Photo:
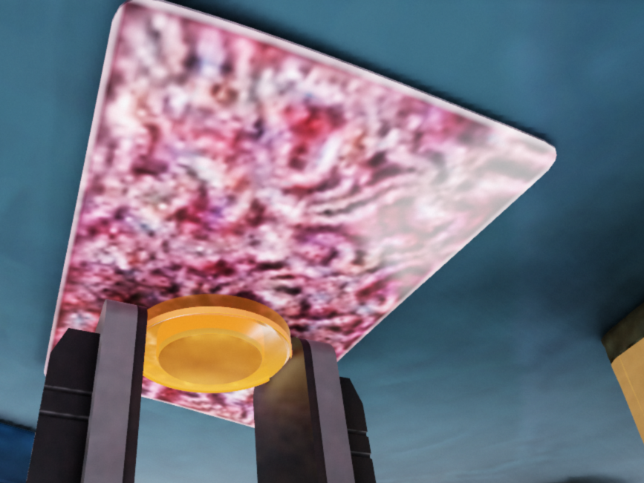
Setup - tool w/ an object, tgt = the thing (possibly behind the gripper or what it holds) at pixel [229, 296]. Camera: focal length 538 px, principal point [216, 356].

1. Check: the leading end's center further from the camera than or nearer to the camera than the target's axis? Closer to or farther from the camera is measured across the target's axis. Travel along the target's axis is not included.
Further
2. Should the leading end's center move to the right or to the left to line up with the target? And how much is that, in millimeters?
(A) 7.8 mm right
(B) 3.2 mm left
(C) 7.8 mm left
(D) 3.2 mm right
D
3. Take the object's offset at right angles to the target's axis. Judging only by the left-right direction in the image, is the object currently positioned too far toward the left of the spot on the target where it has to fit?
Yes
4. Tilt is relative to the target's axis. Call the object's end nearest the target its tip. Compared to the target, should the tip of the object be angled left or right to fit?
Right.
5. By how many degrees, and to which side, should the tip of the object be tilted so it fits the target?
2° to the right
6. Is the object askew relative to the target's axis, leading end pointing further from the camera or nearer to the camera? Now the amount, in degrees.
Nearer, 1°
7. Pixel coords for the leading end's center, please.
[210, 336]
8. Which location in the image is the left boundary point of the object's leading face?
[131, 336]
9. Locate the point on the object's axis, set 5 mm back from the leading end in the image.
[210, 360]
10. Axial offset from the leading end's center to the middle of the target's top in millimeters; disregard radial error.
3.4 mm
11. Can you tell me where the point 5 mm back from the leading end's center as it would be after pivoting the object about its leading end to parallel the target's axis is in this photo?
[209, 359]
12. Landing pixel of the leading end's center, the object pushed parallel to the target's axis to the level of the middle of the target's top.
[211, 321]
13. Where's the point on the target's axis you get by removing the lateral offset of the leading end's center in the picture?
[229, 312]
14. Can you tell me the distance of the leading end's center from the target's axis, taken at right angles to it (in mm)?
8.5 mm
